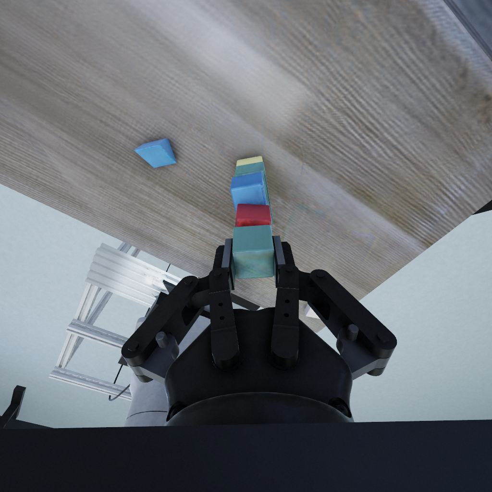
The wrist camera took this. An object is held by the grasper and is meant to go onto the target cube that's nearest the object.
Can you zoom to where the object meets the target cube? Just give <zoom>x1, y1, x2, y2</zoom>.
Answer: <zoom>200, 200, 300, 300</zoom>
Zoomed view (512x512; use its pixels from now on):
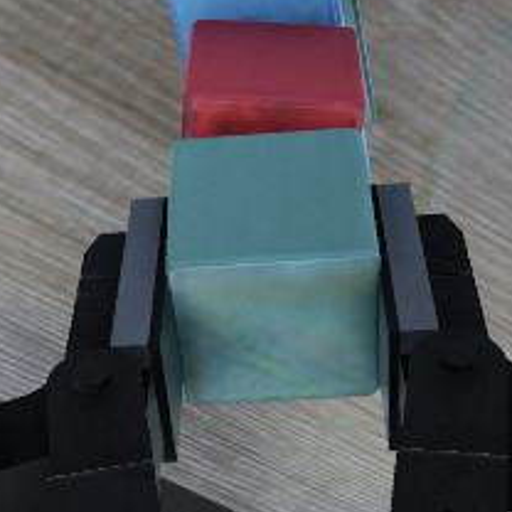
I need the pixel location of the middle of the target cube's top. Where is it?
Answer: [269, 177]
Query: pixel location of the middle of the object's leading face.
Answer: [270, 204]
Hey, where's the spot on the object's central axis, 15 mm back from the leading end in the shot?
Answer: [273, 270]
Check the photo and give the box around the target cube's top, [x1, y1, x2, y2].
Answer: [179, 94, 365, 255]
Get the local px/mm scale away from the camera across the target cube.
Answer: 5.2
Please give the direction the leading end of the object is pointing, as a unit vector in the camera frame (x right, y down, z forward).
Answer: [0.00, -0.68, 0.73]
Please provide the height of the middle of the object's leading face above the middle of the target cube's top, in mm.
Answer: 8 mm
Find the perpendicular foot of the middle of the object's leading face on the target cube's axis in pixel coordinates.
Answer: [269, 203]
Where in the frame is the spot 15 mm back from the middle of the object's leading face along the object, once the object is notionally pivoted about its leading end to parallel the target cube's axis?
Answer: [271, 258]
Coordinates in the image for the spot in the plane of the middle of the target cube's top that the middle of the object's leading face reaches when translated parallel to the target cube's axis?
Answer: [270, 179]
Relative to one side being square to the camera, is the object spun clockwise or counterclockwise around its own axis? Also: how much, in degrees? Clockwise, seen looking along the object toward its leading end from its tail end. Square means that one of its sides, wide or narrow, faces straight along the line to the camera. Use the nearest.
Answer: counterclockwise, 1.7°
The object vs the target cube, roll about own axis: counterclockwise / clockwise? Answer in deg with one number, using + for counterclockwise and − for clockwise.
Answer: 7.2
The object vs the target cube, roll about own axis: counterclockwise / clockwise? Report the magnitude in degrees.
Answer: counterclockwise, 7.2°
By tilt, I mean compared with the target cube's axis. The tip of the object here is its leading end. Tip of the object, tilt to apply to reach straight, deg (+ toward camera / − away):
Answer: -8.8°
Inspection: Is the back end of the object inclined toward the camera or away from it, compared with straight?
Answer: The back end is inclined 8.8° away from the camera.
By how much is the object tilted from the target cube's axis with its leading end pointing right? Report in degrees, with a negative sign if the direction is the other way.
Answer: -1.2
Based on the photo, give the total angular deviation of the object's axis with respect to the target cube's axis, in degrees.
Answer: 8.9°
